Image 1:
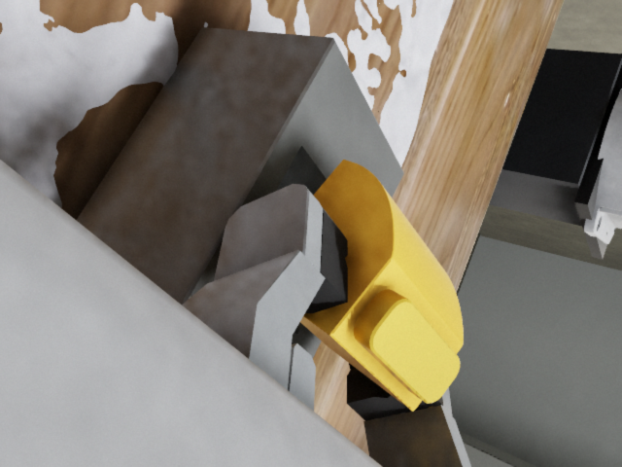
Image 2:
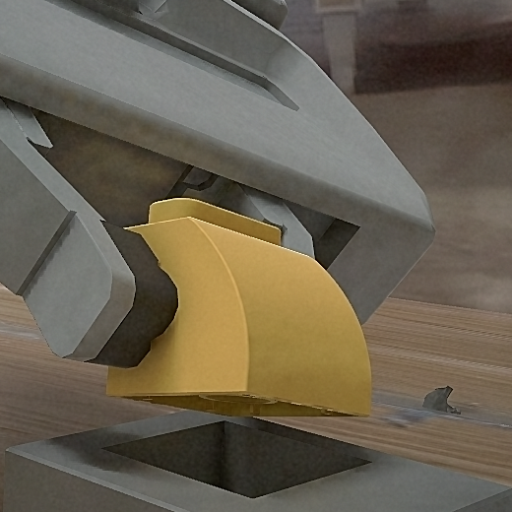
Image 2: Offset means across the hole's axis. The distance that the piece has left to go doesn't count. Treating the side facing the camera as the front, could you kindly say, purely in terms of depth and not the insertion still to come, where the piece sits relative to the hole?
In front of it

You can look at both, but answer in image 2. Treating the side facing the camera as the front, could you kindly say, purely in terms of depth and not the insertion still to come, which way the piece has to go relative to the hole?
Toward the back

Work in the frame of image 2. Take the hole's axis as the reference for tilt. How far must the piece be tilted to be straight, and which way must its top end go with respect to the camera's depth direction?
19 degrees, top end toward the camera

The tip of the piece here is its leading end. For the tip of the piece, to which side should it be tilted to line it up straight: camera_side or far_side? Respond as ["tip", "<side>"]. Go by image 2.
["tip", "far_side"]
